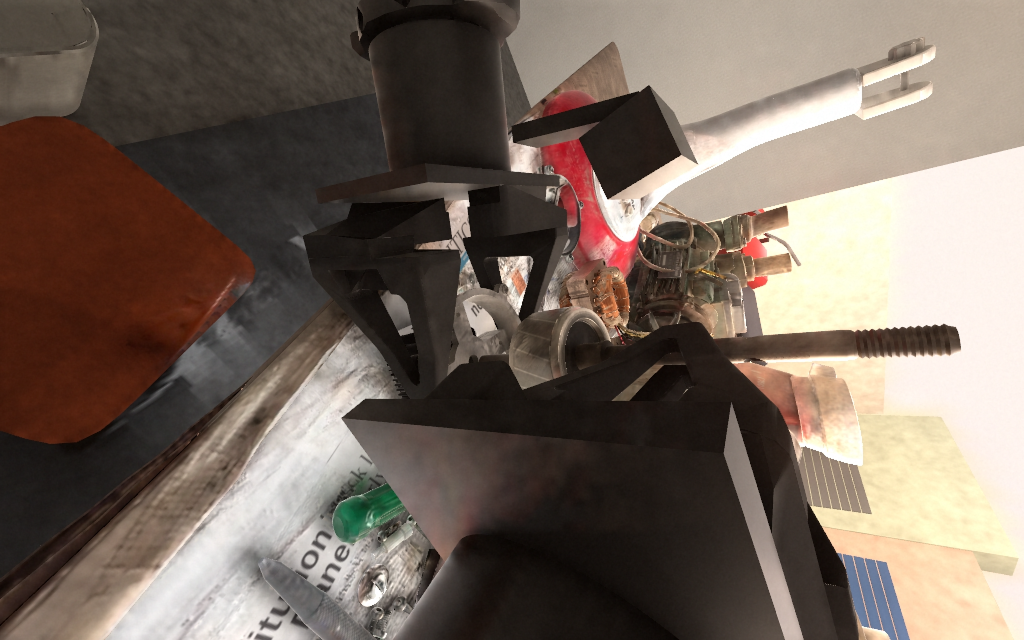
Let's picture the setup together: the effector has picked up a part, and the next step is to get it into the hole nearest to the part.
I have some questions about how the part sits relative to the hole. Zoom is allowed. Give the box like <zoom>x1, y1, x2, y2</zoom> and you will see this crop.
<zoom>430, 300, 530, 400</zoom>
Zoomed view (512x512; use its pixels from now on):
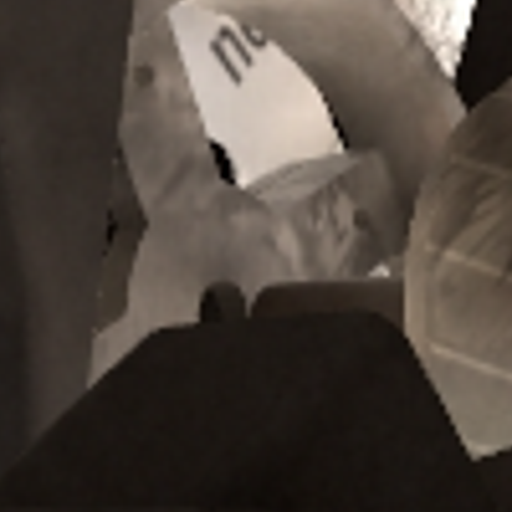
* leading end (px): [277, 318]
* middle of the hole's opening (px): [224, 317]
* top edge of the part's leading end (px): [275, 282]
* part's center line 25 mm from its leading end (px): [442, 310]
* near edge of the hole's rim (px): [198, 318]
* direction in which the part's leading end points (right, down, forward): [-0.71, 0.11, 0.69]
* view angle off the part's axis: 41°
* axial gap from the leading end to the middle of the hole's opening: 4.4 mm
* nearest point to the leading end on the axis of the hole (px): [255, 315]
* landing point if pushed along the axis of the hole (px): [246, 320]
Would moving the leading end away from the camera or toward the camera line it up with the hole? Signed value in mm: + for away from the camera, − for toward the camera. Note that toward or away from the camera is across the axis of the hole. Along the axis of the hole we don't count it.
-3.7
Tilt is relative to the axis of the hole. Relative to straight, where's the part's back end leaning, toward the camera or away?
It's leaning toward the camera.
